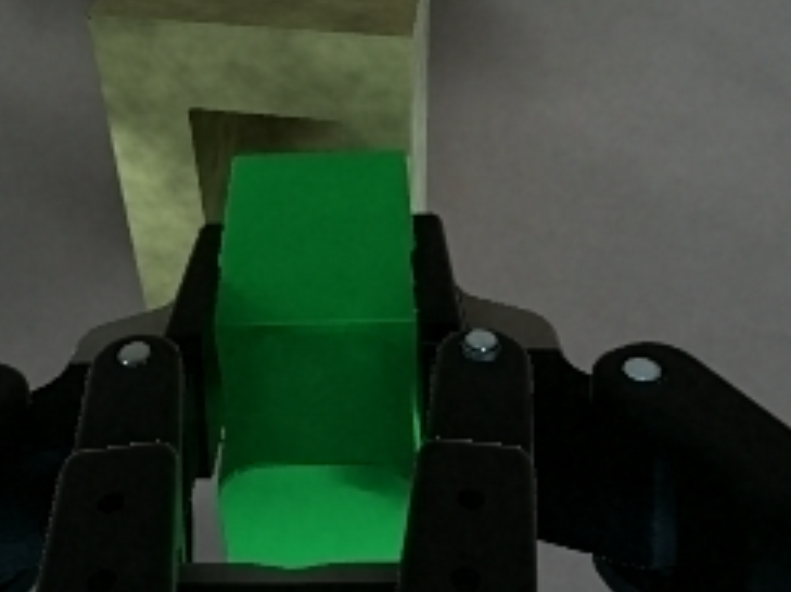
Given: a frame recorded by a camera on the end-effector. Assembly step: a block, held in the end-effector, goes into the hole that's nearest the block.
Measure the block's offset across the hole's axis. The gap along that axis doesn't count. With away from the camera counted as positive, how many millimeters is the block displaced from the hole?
-9.4 mm

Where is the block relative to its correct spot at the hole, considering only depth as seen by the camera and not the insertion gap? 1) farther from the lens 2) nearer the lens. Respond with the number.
2

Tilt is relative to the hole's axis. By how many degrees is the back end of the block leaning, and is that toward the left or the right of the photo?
9.6°, toward the right.

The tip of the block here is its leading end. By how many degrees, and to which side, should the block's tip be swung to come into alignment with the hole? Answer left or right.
9.6 degrees, right

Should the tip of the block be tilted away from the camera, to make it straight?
No

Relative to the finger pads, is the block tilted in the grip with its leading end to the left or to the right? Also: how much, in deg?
Left, 0.5°

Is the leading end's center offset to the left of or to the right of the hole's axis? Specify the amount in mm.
Right, 12.9 mm

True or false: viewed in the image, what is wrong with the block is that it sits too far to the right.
True

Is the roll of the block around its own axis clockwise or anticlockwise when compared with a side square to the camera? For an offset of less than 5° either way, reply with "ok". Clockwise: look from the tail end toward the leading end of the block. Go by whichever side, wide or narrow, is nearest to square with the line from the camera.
ok

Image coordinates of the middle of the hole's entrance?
(274, 227)

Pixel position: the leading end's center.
(327, 273)

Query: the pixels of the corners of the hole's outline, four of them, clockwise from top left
(187, 107), (342, 121), (351, 334), (218, 316)

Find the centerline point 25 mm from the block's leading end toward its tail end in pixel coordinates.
(326, 389)

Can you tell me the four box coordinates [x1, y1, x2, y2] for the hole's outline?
[187, 107, 351, 334]

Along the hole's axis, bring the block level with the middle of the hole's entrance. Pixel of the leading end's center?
(340, 214)
